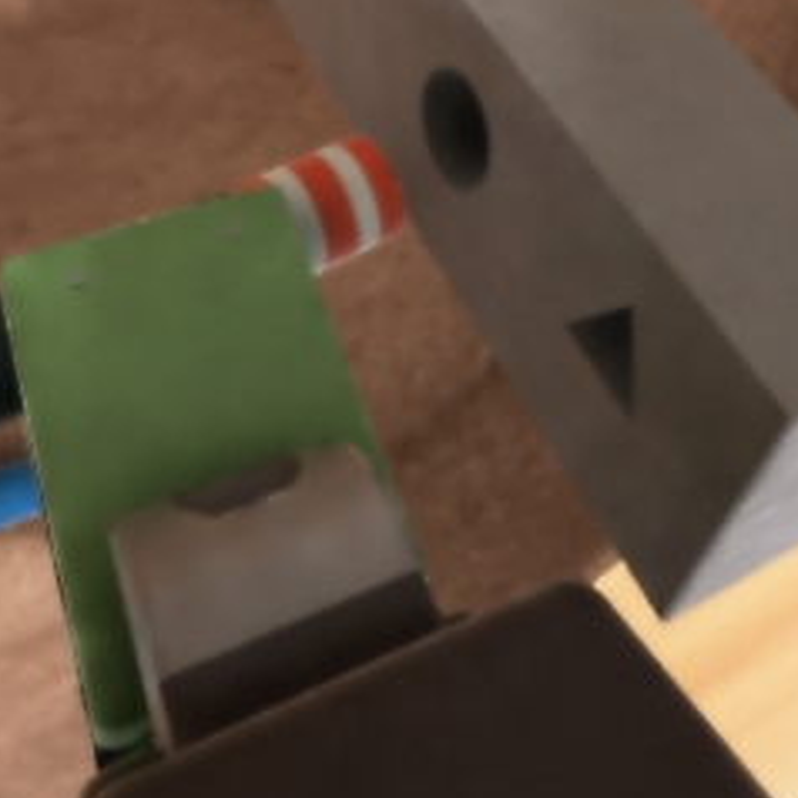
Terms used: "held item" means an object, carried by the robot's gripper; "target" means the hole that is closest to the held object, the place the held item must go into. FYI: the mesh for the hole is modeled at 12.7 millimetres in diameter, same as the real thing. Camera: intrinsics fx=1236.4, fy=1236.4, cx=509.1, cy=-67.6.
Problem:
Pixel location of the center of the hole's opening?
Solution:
[454, 129]
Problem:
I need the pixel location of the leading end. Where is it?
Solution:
[388, 179]
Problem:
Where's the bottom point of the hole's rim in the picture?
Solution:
[470, 192]
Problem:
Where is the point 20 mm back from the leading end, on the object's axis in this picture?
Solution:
[197, 265]
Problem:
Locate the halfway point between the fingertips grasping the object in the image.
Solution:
[140, 267]
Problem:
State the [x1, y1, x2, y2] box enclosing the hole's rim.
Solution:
[421, 66, 489, 193]
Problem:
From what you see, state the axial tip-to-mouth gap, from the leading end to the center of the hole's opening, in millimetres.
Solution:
7
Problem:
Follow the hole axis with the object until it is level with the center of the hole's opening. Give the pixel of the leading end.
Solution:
[447, 164]
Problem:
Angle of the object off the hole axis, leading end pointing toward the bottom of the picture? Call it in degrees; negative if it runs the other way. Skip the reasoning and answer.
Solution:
-9
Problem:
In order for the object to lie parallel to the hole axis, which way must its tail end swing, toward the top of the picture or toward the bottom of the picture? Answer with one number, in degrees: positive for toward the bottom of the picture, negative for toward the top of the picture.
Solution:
-9
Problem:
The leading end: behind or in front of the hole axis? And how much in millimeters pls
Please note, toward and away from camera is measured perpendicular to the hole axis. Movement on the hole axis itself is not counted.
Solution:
3 mm behind
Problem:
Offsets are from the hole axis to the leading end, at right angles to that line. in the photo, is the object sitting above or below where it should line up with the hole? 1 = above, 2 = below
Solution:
2
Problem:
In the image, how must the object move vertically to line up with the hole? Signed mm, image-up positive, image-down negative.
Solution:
+3 mm
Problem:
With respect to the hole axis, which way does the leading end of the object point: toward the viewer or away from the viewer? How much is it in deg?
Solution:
4 degrees toward
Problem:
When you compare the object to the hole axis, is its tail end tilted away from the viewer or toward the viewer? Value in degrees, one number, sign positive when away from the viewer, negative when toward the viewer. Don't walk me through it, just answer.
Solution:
4
